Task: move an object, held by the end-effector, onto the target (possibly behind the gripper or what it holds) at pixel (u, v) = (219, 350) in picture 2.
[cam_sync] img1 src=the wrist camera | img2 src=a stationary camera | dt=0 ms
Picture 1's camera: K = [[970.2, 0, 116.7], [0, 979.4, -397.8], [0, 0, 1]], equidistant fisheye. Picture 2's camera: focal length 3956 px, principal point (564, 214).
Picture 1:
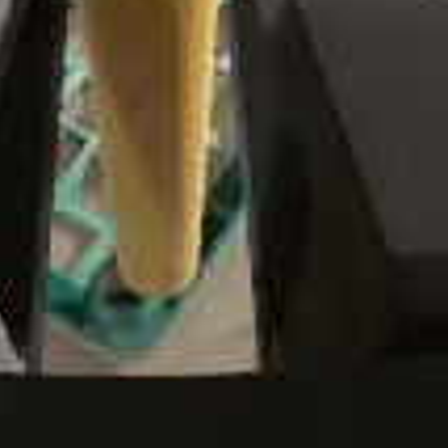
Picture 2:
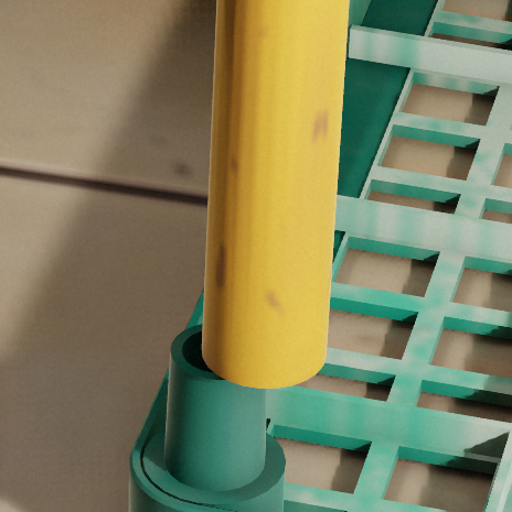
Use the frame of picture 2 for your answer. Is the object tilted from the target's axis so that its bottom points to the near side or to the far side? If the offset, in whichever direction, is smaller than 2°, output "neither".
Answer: neither

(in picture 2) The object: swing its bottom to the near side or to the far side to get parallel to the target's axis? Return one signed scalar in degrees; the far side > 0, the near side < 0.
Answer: 1

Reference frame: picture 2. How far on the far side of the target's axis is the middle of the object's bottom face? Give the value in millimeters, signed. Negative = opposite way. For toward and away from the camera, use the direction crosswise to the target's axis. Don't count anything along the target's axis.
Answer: -7.2

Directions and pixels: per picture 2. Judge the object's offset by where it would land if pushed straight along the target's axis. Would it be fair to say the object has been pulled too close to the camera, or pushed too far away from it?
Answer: pulled

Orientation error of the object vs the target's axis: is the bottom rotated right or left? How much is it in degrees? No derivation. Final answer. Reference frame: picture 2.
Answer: 0°

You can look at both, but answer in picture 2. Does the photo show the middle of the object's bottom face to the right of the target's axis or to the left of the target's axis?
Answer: Right
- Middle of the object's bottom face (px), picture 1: (157, 263)
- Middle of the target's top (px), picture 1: (121, 284)
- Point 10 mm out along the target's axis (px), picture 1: (120, 274)
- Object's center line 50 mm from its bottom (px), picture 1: (155, 198)
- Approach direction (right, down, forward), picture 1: [0.03, 0.82, 0.57]
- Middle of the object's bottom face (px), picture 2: (264, 352)
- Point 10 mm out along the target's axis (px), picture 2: (221, 299)
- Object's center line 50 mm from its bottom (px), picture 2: (278, 81)
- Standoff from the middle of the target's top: 5.3 mm
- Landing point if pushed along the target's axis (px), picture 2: (262, 379)
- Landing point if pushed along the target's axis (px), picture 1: (157, 269)

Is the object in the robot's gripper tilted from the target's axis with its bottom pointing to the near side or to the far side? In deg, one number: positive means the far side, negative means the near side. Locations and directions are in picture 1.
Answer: 0

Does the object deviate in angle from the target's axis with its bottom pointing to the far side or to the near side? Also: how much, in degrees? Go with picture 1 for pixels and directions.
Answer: 0°
